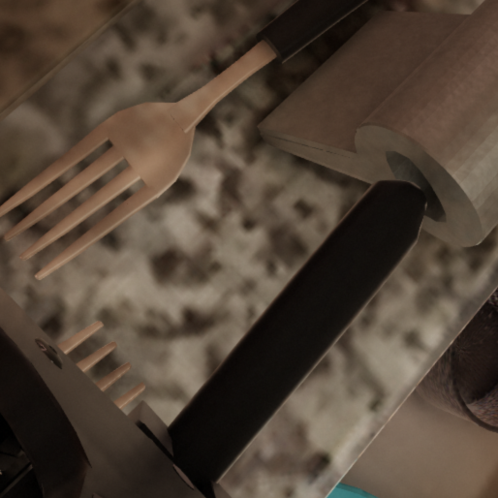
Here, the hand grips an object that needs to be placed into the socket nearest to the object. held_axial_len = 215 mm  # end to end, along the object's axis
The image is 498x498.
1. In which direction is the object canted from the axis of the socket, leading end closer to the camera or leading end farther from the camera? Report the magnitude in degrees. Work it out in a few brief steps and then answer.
If it were straight, the object would be seen about 69° from end-on
It's seen about 54° from end-on
Its back end leans 69 - 54 = 15° closer to the camera, so its leading end points farther from the camera
So: Farther, 15°
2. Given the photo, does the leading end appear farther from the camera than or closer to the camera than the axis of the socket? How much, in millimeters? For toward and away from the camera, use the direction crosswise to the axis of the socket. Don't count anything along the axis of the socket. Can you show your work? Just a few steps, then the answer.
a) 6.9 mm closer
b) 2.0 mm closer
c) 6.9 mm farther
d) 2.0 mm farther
Leading end at (410, 194), socket at (416, 187)
Gap along the axis ≈ 5.0 mm
Pushed straight in, it lands at (425, 178)
Its miss has a component of 12.1 px closer to the camera
Scale that way ≈ 1.75 px/mm
Offset = 12.1 / 1.75 = 6.9 mm
So: a
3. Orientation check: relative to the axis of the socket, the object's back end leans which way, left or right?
Right
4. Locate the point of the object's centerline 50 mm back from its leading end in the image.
(267, 366)
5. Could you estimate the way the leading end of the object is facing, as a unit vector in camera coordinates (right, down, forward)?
[0.58, -0.53, 0.62]
